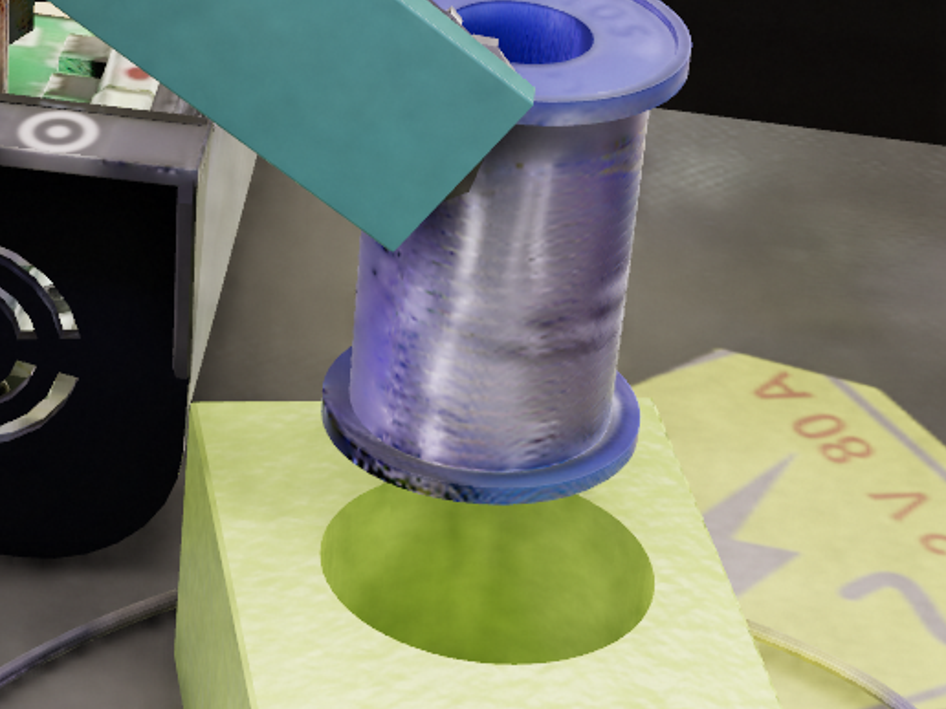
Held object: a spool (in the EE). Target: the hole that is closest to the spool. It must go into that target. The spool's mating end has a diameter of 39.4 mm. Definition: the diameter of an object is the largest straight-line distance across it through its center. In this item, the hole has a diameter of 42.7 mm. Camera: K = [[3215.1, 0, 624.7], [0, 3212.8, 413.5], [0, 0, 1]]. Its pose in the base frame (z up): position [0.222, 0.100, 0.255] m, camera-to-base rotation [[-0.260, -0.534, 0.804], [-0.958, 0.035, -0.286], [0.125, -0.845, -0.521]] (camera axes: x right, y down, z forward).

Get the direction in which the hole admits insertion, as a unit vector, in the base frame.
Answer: [0.00, 0.00, -1.00]
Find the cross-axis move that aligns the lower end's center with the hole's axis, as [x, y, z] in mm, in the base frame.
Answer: [-1.9, -2.7, 0.0]
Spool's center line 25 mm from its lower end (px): (496, 239)
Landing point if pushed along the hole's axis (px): (464, 556)
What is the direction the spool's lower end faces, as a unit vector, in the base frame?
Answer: [-0.02, -0.03, -1.00]
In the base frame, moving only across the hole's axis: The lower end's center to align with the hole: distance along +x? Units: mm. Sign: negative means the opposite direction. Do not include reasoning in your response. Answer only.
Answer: -1.9
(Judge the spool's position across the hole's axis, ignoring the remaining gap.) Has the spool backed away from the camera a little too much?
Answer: Yes
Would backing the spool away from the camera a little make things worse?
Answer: Yes
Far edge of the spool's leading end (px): (491, 338)
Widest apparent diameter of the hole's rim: 336 px
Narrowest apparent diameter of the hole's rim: 190 px
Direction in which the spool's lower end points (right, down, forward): [-0.10, 0.85, 0.51]
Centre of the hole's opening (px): (489, 563)
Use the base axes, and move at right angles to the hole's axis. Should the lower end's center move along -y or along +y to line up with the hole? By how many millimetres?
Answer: -y, 2.7 mm
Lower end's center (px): (481, 417)
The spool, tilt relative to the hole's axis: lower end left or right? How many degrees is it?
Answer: Right, 1.7°
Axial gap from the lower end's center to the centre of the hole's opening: 20.8 mm
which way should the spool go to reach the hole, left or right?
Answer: right
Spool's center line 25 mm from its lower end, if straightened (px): (502, 241)
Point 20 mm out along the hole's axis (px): (505, 431)
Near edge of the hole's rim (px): (477, 663)
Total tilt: 1.8°
